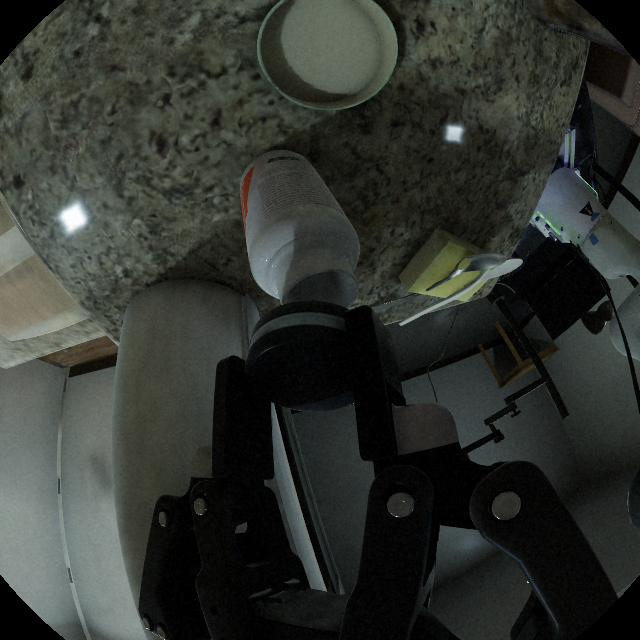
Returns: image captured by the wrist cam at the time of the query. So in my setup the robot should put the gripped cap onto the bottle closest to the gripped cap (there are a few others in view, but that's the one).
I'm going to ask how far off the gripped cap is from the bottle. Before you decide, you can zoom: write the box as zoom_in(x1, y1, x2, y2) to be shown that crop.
zoom_in(160, 180, 430, 450)
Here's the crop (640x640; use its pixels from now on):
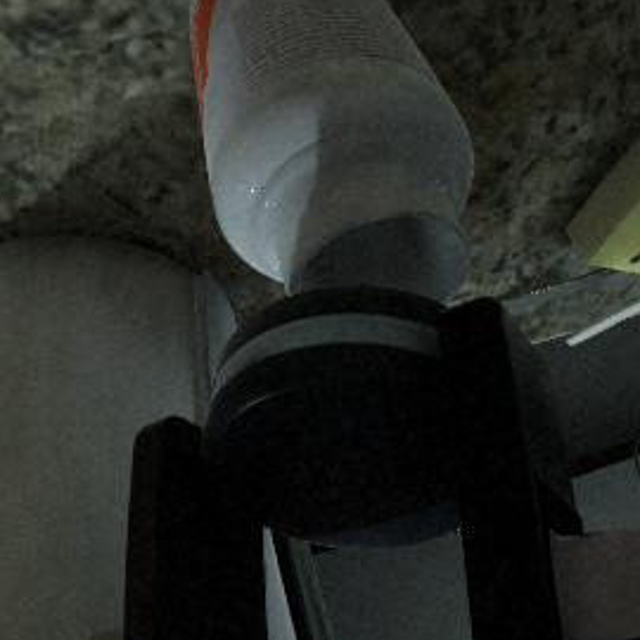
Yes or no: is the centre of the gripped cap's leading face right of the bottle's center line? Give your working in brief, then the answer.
Leading end at [361, 395], bottle at [382, 281]
Gap along the axis ≈ 22.6 mm
Pushed straight on, it lands at [324, 275]
Its miss has a component of 52.5 px left
Scale that way ≈ 6.18 px/mm
Offset = 52.5 / 6.18 = 8.5 mm
Final answer: No
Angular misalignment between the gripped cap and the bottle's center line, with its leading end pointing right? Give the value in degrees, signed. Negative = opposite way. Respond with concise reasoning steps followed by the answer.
Leading end at [361, 395]
10 mm back along its center line: [358, 452]
If it were straight, that would be at [380, 458]
The difference has a component of 18.9 px left
At about 7.65 px/mm, that's 18.9 / 7.65 = 2.5 mm
Its rear end leans asin(2.5 / 10) = 14° that way, so its leading end points right
Final answer: 14
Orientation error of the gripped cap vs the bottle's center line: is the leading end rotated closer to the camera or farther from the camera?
Farther
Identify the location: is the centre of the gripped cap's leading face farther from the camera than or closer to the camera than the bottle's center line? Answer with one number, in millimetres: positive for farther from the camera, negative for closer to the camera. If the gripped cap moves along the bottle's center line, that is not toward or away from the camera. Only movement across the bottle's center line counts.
-6.1
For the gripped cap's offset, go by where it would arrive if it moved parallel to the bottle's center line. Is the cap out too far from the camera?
No
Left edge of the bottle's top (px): [291, 312]
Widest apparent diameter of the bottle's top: 192 px
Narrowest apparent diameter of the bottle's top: 119 px
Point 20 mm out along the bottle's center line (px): [418, 381]
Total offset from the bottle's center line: 10.5 mm
